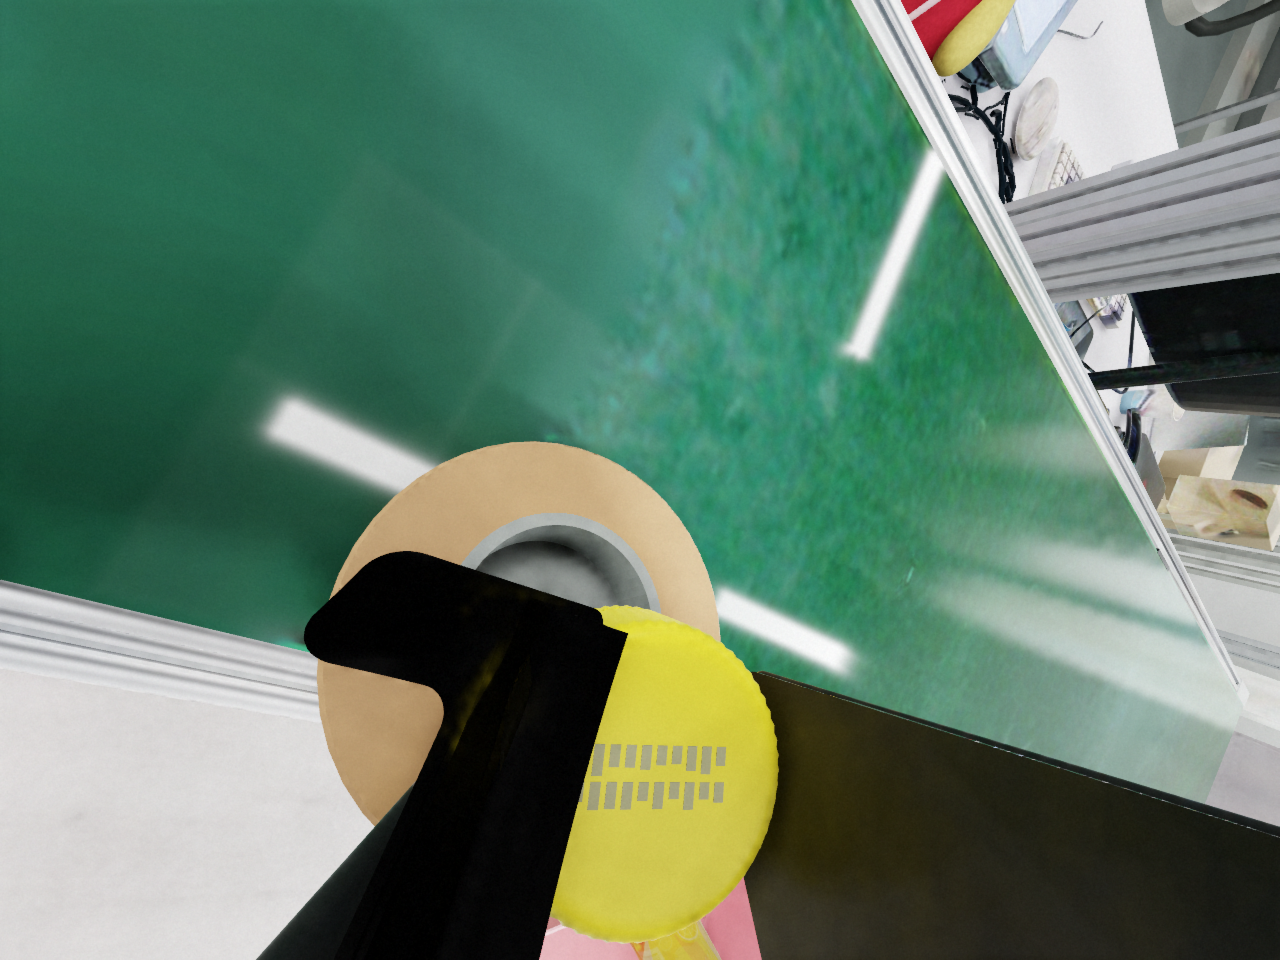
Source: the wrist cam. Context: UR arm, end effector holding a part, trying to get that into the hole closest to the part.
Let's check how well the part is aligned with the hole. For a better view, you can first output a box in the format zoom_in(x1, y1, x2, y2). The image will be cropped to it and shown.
zoom_in(200, 170, 990, 960)
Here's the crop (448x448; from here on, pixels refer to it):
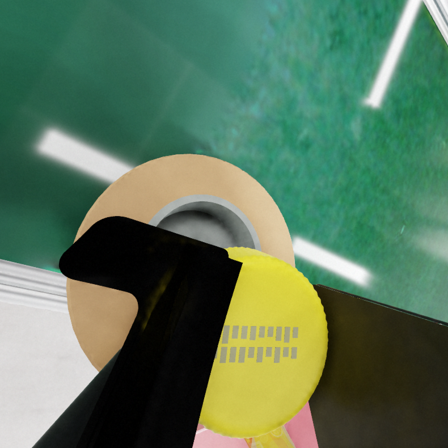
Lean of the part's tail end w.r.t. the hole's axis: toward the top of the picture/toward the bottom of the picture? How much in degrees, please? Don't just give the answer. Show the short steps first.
Leading end at (235, 310)
10 mm back along its center line: (245, 325)
If it were straight, that would be at (255, 313)
The difference has a component of 10.3 px toward the bottom of the picture
At about 5.12 px/mm, that's 10.3 / 5.12 = 2.0 mm
Its tail end leans asin(2.0 / 10) = 12° that way, so its leading end points toward the top of the picture
Answer: Down, 12°
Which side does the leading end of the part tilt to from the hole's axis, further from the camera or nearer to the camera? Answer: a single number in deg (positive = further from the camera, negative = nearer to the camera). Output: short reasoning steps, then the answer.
Leading end at (235, 310)
10 mm back along its center line: (245, 325)
If it were straight, that would be at (255, 313)
The difference has a component of 10.0 px nearer to the camera
At about 3.9 px/mm, that's 10.0 / 3.9 = 2.6 mm
Its tail end leans asin(2.6 / 10) = 15° that way, so its leading end points further from the camera
Answer: 15
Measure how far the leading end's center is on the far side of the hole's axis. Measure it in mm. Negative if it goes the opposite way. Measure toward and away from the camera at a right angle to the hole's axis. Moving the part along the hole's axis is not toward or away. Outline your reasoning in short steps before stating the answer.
Leading end at (235, 310), hole at (206, 258)
Gap along the axis ≈ 7.5 mm
Pushed straight in, it lands at (223, 308)
Its miss has a component of 17.3 px further from the camera
Scale that way ≈ 3.26 px/mm
Offset = 17.3 / 3.26 = 5.3 mm
Answer: 5.3
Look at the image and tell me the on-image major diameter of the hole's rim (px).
124 px
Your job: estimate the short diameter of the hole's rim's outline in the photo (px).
111 px
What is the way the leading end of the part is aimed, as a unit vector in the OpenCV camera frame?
[-0.26, 0.18, 0.95]
